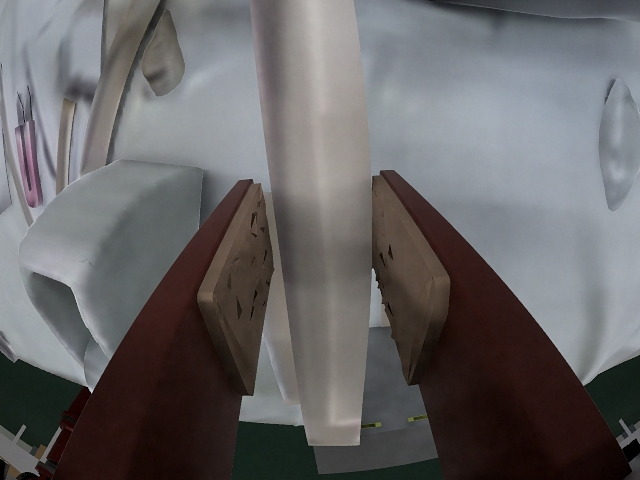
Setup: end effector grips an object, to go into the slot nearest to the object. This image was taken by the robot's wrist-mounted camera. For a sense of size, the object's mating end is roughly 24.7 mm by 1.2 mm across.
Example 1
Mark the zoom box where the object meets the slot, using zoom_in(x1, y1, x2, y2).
zoom_in(250, 280, 450, 480)
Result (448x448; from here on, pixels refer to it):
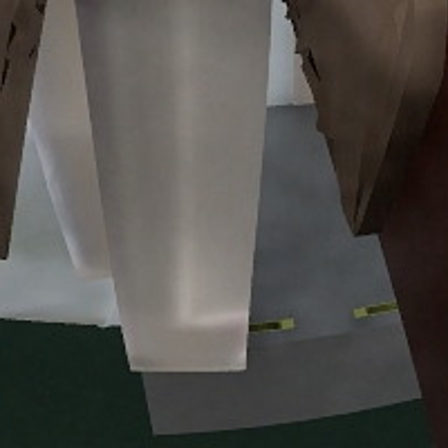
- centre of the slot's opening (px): (226, 330)
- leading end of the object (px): (187, 370)
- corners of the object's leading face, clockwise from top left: (131, 365), (245, 367), (245, 372), (130, 370)
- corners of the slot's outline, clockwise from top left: (170, 331), (280, 321), (281, 328), (170, 338)
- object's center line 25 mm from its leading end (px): (183, 319)
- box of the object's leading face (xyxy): [130, 365, 245, 372]
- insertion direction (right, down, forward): [0.06, 0.92, 0.39]
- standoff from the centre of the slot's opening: 2 mm
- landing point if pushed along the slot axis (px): (188, 374)
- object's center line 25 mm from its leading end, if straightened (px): (183, 313)
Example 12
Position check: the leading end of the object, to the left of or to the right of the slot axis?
left
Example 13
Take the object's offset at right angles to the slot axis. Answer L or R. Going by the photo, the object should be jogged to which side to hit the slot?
R
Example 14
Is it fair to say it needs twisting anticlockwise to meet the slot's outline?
Yes
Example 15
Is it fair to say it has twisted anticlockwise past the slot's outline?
No
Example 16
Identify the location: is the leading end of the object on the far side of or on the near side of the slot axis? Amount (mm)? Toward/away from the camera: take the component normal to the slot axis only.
near side, 12 mm
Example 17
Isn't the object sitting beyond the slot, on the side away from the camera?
No
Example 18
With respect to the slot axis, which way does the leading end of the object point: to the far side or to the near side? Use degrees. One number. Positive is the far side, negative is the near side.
3
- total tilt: 3 degrees
